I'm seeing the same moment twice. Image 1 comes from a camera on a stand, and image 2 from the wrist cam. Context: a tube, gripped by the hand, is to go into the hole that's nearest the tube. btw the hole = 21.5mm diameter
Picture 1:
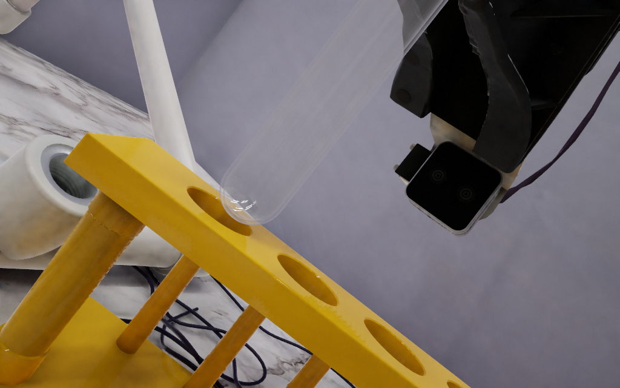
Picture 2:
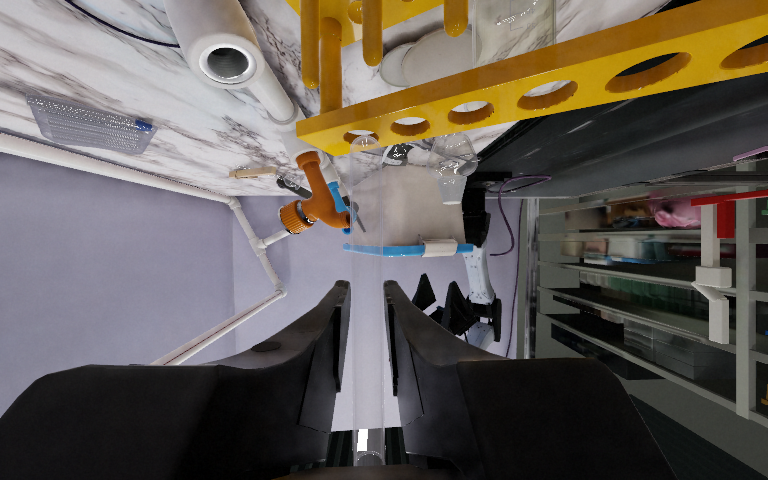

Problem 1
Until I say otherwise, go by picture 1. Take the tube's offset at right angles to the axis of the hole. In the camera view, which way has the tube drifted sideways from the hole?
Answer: To the right
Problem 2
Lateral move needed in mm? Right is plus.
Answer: -4.1 mm
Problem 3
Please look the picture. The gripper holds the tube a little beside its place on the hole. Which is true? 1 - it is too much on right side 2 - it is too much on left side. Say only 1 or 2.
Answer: 1
